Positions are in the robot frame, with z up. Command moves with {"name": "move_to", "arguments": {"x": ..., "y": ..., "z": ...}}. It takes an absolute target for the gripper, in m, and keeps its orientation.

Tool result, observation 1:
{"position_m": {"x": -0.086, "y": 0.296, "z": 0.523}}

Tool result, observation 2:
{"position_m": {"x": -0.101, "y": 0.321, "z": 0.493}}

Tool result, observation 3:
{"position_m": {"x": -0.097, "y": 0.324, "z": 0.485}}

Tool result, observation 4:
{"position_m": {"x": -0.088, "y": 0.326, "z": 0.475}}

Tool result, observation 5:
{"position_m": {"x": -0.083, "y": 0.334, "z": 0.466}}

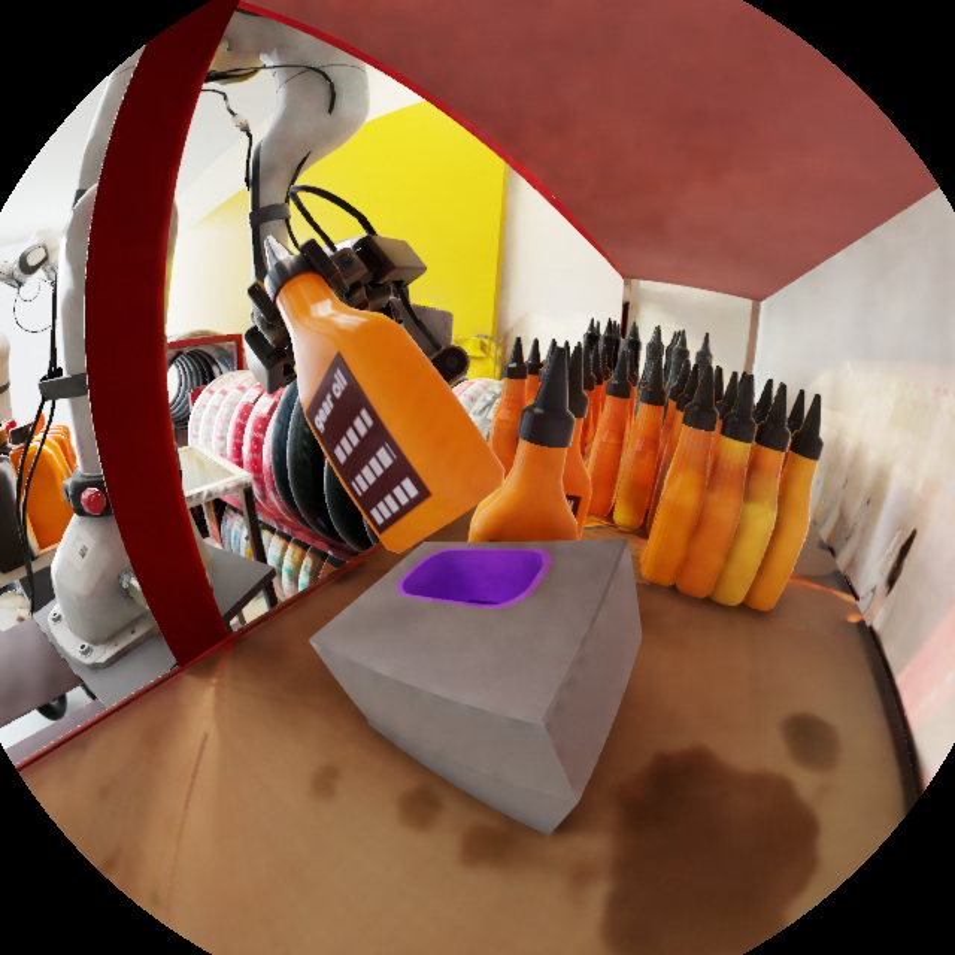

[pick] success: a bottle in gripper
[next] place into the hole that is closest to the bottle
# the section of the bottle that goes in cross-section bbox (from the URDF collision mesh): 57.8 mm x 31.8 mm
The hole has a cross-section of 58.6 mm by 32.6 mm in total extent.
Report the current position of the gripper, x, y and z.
{"x": -0.083, "y": 0.334, "z": 0.466}
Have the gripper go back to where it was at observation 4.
{"name": "move_to", "arguments": {"x": -0.088, "y": 0.326, "z": 0.475}}
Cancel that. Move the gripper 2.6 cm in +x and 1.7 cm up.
{"name": "move_to", "arguments": {"x": -0.057, "y": 0.334, "z": 0.483}}
